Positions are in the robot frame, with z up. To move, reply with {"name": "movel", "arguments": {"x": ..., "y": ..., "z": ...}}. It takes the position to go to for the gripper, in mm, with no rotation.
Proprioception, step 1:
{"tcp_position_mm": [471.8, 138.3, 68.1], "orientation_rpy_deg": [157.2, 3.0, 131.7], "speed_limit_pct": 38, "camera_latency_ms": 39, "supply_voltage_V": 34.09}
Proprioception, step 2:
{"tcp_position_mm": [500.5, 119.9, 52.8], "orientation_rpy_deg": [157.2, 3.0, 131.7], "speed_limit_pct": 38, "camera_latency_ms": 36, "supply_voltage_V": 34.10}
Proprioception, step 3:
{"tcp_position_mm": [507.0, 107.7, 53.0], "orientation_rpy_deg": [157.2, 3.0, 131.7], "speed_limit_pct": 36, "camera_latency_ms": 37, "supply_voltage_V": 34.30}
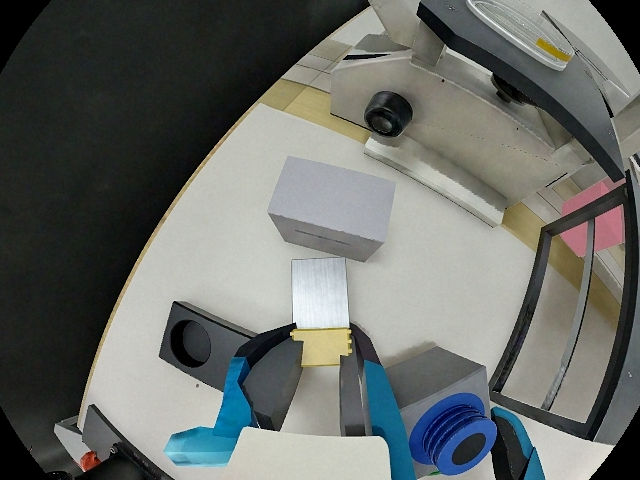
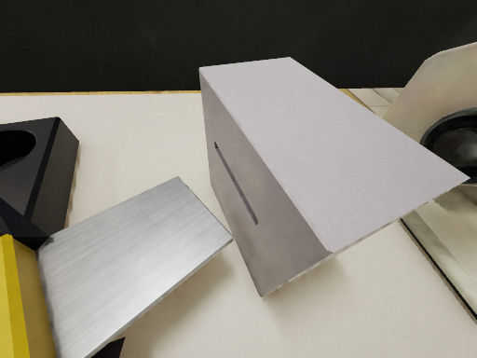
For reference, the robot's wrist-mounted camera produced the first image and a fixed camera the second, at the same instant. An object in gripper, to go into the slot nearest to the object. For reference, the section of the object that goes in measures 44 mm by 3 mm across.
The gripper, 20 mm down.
{"name": "movel", "arguments": {"x": 507.0, "y": 107.7, "z": 33.0}}
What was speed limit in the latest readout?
36%
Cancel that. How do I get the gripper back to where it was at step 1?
{"name": "movel", "arguments": {"x": 471.8, "y": 138.3, "z": 68.1}}
